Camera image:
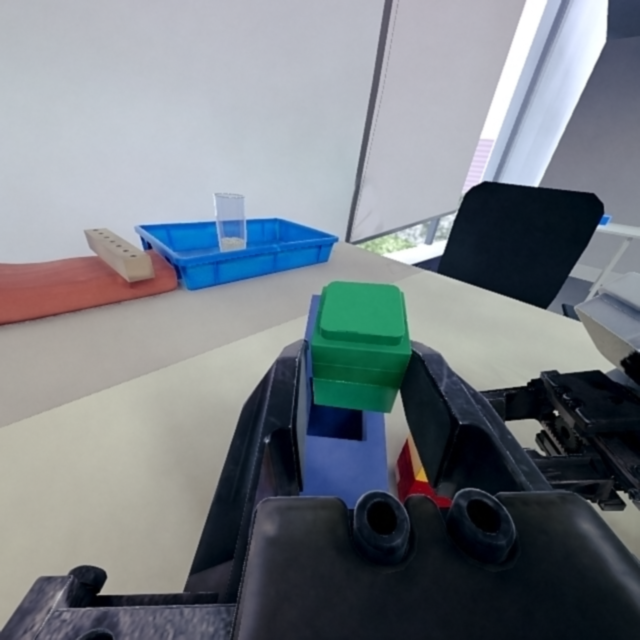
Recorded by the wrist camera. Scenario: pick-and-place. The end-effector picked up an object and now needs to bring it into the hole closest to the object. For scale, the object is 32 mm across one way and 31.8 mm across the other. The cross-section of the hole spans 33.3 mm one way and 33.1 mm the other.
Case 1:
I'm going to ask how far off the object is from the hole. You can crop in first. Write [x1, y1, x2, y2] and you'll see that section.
[230, 300, 420, 490]
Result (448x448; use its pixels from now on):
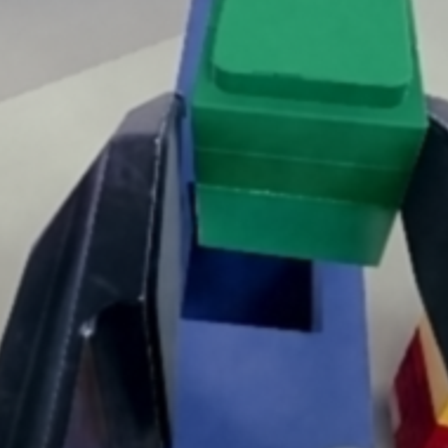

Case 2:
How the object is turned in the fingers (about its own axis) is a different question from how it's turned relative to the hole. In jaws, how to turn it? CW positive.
-9°

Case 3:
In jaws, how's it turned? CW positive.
+9°

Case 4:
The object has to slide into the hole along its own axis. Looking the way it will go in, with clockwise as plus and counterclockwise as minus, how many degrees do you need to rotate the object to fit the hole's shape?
-2°

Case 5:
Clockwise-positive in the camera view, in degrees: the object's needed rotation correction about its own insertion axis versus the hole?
-2°

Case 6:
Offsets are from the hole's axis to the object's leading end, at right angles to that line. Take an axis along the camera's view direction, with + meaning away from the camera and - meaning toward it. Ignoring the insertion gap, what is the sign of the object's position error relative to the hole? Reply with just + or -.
+

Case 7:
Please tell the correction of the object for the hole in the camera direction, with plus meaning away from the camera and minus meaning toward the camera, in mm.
-1 mm

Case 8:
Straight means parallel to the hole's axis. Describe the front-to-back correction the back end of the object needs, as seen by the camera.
Leaning toward the camera

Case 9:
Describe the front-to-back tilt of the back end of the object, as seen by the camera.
Leaning away from the camera

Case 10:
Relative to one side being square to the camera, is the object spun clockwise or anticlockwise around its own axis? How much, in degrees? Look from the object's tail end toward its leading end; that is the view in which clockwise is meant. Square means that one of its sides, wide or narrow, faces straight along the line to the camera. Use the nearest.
anticlockwise, 2 degrees

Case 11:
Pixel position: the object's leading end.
(292, 181)

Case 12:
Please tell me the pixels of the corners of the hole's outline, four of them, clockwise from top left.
(187, 181), (321, 192), (323, 333), (166, 317)

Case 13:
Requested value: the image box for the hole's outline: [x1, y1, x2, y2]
[166, 181, 323, 333]

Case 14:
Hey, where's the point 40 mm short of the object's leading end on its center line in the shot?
(310, 28)

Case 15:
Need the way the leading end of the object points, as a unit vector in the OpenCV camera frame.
[0.02, 0.72, 0.69]

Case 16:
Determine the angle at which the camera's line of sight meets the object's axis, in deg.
34 degrees

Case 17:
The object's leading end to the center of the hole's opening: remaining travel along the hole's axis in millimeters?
31 mm

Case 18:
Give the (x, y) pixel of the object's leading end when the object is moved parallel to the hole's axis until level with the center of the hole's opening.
(284, 248)
